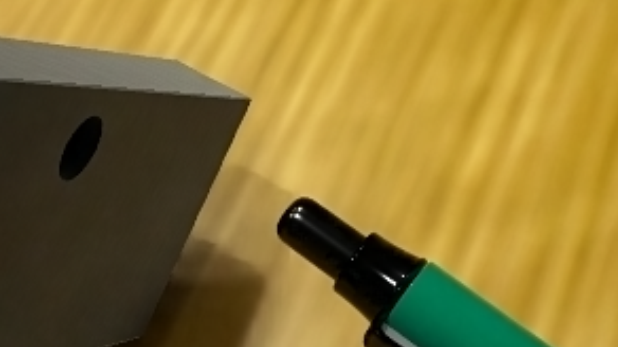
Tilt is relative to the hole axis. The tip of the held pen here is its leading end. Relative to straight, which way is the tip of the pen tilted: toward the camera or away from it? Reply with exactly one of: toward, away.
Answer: toward
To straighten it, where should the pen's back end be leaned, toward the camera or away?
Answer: It should be leaned toward the camera.
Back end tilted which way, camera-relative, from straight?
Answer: Away from the camera.
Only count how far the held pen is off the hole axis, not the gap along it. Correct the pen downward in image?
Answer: Yes
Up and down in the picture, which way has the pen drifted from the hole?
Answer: Up
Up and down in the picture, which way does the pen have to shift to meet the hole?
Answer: Down
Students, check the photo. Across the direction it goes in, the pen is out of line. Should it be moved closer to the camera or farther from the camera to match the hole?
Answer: Farther
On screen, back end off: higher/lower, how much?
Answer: Lower, 8°
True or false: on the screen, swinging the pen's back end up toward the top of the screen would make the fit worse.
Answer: False
